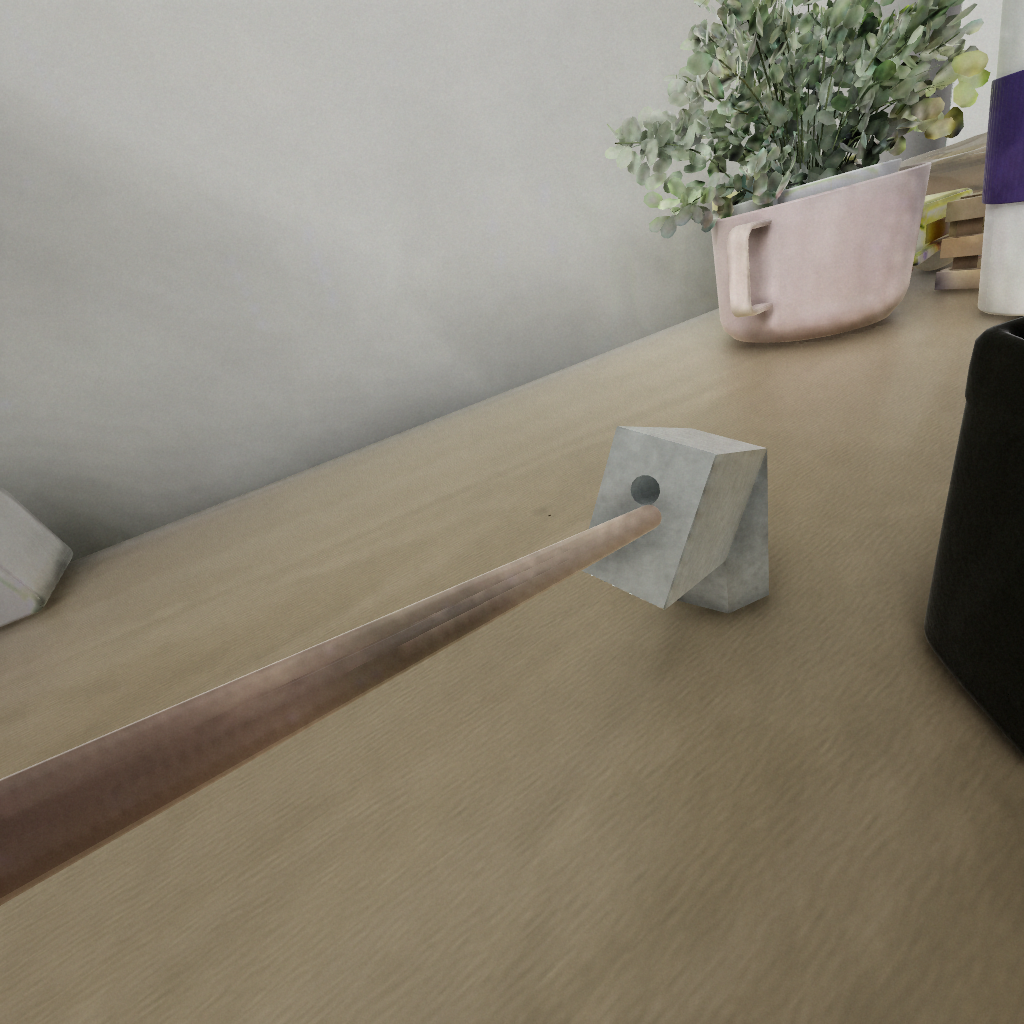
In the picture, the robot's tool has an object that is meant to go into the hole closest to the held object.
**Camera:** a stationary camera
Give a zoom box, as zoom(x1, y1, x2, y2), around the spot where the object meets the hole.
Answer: zoom(560, 410, 750, 600)
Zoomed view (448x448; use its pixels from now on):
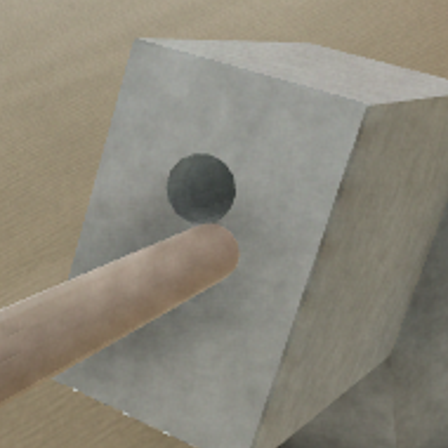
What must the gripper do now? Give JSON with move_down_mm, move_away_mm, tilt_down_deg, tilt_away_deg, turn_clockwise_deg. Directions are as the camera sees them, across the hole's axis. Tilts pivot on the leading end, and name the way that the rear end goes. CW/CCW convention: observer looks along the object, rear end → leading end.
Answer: {"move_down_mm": -4.5, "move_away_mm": 3.2, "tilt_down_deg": -3, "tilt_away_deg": -3, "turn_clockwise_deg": 0}
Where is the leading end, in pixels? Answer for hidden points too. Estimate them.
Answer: (215, 249)
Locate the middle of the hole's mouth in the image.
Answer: (200, 189)
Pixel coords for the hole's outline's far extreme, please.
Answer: (167, 199)
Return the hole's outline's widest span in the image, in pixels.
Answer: 72
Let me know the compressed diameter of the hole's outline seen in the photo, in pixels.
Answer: 68
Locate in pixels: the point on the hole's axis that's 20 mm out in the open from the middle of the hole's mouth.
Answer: (79, 217)
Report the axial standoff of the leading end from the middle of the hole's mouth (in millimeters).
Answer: 8.4
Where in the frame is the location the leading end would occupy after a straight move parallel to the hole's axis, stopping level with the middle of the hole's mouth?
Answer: (257, 234)
